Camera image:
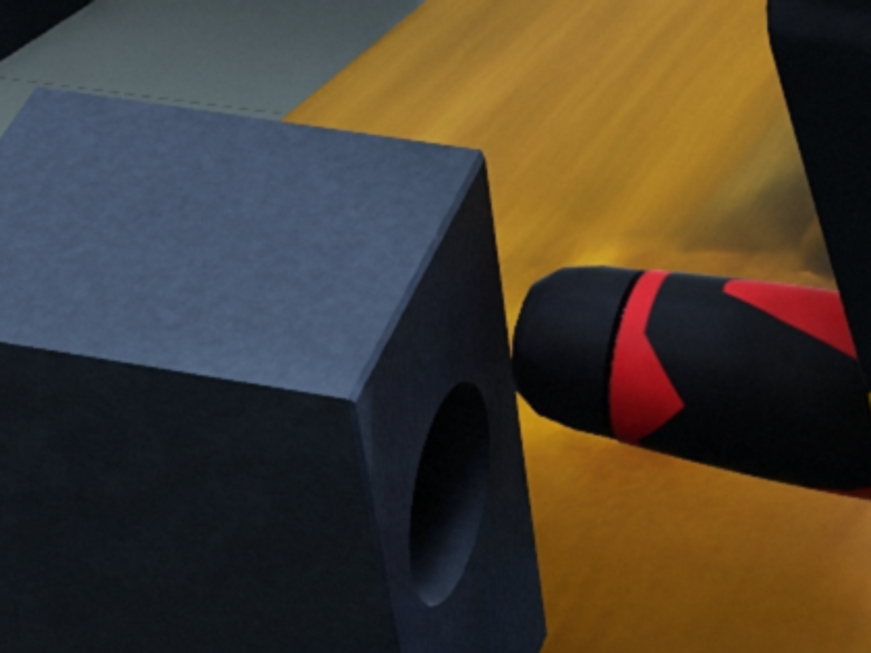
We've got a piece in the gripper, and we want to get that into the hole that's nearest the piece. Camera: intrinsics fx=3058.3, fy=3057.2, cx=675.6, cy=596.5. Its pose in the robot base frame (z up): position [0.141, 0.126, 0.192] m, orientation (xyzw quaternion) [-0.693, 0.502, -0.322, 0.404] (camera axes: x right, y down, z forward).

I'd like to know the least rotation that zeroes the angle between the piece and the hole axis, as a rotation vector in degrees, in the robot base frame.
[-1, 0, 0]
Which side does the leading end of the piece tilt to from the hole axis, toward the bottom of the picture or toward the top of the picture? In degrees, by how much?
Up, 1 degree
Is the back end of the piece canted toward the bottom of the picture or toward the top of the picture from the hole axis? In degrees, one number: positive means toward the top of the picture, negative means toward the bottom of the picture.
-1
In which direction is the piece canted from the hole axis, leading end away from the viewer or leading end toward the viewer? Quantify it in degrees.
0 degrees
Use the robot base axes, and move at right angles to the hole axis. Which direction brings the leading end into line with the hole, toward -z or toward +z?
-z
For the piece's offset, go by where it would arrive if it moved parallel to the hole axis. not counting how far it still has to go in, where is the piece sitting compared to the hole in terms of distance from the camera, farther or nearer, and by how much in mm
nearer, 1.8 mm
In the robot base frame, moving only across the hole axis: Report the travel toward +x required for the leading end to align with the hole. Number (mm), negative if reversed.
-6.0
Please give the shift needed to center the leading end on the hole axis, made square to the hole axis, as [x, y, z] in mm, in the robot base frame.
[-6.0, 0.0, -16.5]
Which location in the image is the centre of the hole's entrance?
(450, 493)
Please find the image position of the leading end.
(519, 335)
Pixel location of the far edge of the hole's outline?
(485, 496)
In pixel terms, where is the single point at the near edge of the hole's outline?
(413, 490)
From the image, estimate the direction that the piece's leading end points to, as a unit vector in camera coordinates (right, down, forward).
[-0.95, -0.19, 0.23]
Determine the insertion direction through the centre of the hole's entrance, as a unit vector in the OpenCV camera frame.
[-0.96, -0.17, 0.24]
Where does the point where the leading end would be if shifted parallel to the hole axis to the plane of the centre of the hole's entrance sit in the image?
(471, 327)
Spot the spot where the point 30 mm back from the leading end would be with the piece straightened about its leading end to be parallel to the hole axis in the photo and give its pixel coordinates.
(799, 379)
